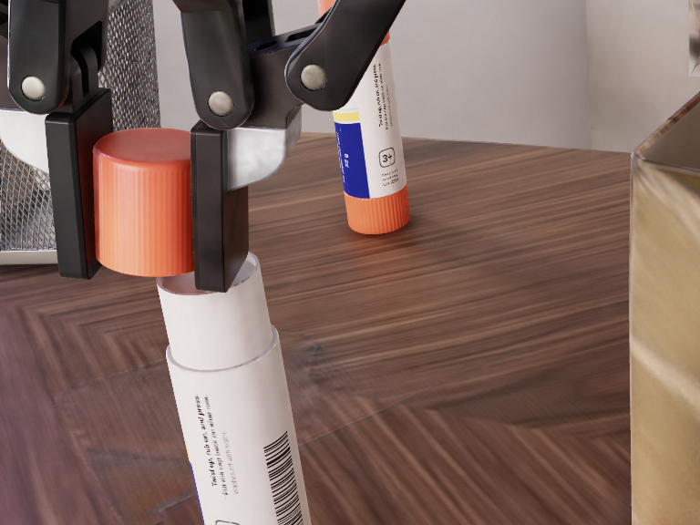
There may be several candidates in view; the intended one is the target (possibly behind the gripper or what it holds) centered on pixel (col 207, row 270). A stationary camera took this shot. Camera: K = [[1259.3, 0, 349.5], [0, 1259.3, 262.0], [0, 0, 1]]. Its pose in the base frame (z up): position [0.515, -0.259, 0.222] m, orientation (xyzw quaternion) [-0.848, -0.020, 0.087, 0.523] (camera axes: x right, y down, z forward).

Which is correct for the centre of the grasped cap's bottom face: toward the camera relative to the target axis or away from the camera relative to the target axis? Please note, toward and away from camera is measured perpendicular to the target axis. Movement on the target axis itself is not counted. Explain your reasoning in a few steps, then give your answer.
Leading end at [156, 253], target at [207, 270]
Gap along the axis ≈ 7.5 mm
Pushed straight on, it lands at [162, 282]
Its miss has a component of 2.7 px toward the camera
Scale that way ≈ 1.89 px/mm
Offset = 2.7 / 1.89 = 1.4 mm
Final answer: Toward

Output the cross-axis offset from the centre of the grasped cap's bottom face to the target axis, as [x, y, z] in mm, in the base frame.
[9.5, 4.8, 0.0]

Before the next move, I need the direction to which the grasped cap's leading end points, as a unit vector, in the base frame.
[-0.17, -0.08, -0.98]

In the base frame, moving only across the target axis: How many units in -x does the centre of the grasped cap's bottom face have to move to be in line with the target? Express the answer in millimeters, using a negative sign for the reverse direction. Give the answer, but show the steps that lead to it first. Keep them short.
Move right ≈ 10.5 mm, along [0.95, 0.33, 0.00]
Move away from the camera ≈ 1.4 mm, along [-0.33, 0.95, 0.00]
x: 10.5 × 0.95 + 1.4 × -0.33 = 9.5 mm
Final answer: -9.5

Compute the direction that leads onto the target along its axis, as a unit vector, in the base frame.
[0.00, 0.00, -1.00]

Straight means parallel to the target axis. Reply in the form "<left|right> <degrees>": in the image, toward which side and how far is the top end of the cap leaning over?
right 11

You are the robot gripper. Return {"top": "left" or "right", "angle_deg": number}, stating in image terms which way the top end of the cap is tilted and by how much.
{"top": "right", "angle_deg": 11}

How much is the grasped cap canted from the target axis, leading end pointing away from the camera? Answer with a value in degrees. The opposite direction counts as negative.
-1

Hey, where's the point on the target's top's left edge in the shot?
[155, 281]

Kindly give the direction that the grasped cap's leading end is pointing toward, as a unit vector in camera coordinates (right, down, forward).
[-0.05, 0.92, 0.39]

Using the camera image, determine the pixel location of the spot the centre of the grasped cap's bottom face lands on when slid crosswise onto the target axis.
[201, 241]
